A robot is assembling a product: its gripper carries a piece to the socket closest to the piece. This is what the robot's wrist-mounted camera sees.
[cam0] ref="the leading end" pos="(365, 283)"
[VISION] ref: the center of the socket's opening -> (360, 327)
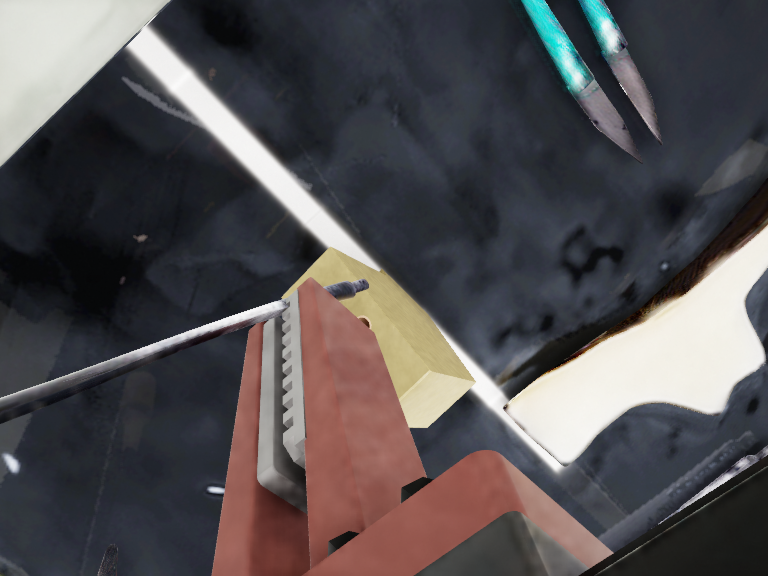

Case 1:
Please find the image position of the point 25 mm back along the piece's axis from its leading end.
(318, 299)
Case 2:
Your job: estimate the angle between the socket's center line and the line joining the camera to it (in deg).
30
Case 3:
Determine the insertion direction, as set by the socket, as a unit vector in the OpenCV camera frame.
[0.44, 0.21, 0.87]
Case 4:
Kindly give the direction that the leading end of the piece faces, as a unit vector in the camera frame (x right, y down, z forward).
[0.37, -0.14, 0.92]
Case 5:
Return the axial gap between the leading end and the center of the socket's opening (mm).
5.4
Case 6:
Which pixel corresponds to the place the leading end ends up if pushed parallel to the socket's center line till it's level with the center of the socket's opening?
(374, 288)
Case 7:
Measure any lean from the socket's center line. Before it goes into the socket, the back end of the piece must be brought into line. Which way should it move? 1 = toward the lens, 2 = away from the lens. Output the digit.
2
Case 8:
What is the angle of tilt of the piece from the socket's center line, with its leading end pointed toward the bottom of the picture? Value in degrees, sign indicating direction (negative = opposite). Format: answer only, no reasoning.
-18
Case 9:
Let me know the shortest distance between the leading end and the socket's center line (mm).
10.8
